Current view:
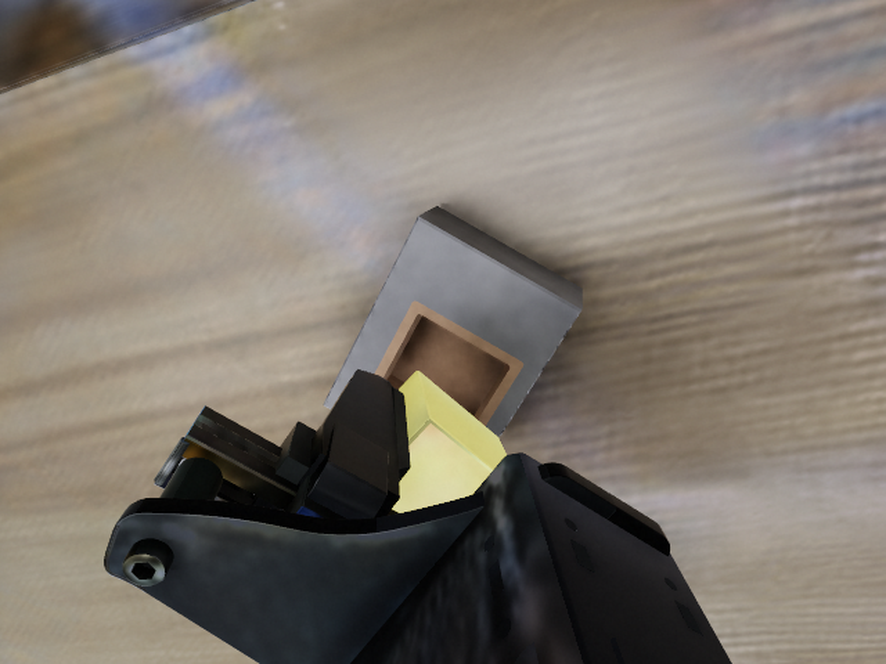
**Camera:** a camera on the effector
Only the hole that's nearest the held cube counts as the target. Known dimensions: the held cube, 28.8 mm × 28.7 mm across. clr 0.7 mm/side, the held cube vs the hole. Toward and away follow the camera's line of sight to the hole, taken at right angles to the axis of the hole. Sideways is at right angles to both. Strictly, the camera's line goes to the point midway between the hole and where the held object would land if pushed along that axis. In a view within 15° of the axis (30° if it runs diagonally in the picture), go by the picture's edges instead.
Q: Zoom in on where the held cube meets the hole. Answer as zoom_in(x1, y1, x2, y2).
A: zoom_in(280, 230, 660, 610)
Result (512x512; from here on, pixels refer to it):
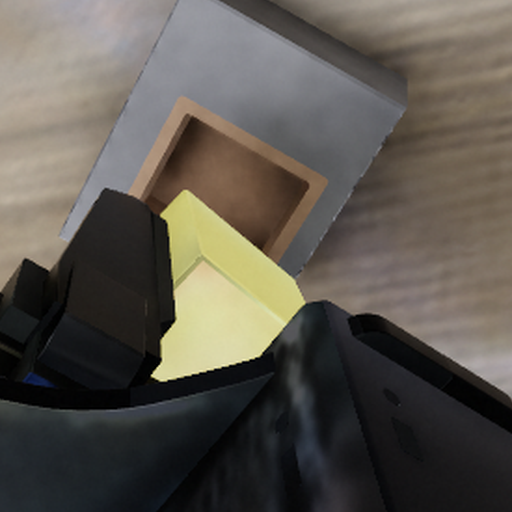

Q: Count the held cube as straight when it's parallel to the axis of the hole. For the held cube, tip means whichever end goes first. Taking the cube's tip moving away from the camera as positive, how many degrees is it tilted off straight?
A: 11°

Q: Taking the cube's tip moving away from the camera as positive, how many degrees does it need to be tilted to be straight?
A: -11°

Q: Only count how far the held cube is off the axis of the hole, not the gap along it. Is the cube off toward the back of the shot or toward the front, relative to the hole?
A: Toward the back

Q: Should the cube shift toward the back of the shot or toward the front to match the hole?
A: Toward the front

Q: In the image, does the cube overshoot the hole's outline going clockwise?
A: Yes.

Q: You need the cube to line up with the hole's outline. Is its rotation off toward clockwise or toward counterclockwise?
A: It's off toward clockwise.

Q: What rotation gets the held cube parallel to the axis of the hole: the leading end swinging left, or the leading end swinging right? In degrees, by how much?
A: right, 16°

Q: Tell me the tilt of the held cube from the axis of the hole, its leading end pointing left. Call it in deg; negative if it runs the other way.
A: 16

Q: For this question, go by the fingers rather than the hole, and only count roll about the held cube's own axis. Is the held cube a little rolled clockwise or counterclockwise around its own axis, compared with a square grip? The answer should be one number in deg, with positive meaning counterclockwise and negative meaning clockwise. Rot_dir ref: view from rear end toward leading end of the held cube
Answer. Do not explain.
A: -8

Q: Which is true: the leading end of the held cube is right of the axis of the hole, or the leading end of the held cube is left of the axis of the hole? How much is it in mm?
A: right, 3.4 mm

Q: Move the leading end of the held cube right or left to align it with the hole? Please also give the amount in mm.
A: left, 3.4 mm
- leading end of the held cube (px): [189, 289]
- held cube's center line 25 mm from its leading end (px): [203, 356]
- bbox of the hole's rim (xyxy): [125, 112, 311, 292]
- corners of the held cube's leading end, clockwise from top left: [184, 186], [296, 280], [194, 385], [80, 298]
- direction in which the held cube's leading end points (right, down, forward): [-0.12, -0.26, 0.96]
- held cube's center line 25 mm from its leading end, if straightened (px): [153, 360]
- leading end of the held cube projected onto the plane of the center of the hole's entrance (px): [219, 231]
